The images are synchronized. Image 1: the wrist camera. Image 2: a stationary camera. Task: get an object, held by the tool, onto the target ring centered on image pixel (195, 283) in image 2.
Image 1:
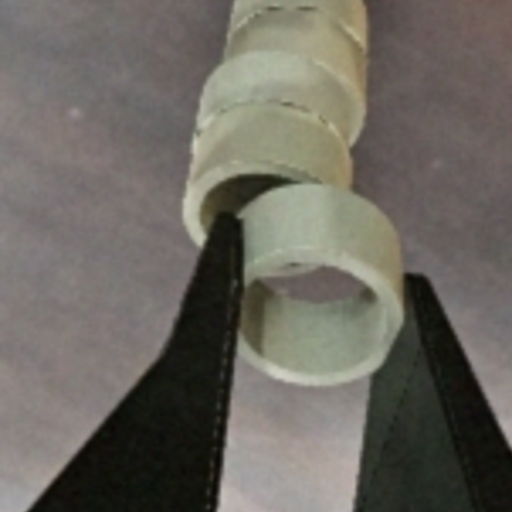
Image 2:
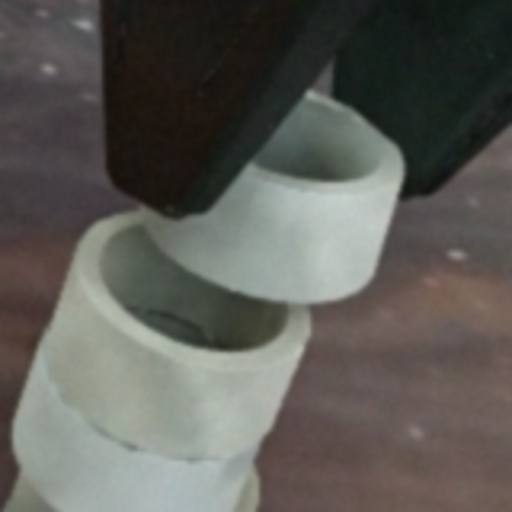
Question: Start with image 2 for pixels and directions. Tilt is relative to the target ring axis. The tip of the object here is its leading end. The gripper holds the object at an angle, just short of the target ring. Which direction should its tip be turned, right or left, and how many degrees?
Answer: Left, 4.5 degrees

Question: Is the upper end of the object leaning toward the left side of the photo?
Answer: Yes

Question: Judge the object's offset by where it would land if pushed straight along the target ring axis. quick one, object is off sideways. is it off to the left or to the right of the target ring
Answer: to the right

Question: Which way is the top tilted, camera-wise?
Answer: Away from the camera.

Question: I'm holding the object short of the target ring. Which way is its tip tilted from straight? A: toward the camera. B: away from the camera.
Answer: A

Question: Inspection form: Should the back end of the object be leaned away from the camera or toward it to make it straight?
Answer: The back end should be leaned 4.1° toward the camera.

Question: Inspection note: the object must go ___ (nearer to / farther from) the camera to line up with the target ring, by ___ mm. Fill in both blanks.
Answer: Nearer to, 5 mm

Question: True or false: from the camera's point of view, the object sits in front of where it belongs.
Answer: False

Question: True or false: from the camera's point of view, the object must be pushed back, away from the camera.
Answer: False
